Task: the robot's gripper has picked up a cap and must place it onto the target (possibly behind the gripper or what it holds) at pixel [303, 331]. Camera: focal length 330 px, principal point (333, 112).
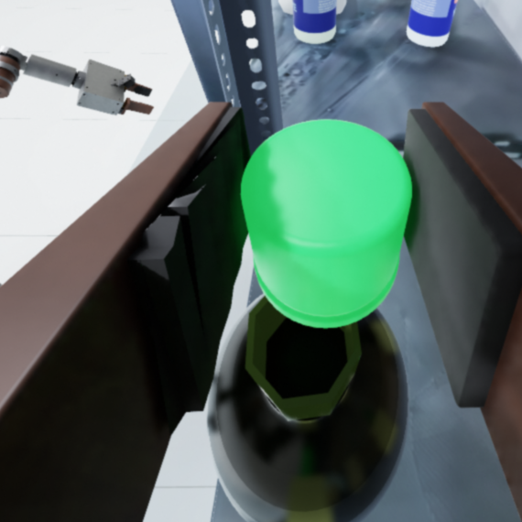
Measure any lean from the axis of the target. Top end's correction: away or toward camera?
toward

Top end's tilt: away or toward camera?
away

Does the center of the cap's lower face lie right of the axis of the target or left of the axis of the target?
Right

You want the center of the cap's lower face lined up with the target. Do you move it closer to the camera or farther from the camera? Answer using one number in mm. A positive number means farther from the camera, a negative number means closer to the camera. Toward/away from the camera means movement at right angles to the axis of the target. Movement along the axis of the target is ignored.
-12.1

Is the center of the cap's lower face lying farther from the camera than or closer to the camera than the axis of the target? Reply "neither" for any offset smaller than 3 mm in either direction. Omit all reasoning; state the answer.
Farther

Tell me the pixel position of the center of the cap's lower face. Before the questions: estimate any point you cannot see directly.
(326, 248)

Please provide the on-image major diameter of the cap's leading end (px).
143

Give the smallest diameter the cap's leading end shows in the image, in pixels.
137

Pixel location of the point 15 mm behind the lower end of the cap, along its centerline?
(326, 206)

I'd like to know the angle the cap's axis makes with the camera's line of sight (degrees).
29

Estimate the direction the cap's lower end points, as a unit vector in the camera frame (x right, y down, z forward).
[-0.01, 0.78, 0.63]

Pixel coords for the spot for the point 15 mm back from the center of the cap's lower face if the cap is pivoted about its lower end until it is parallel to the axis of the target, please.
(327, 210)
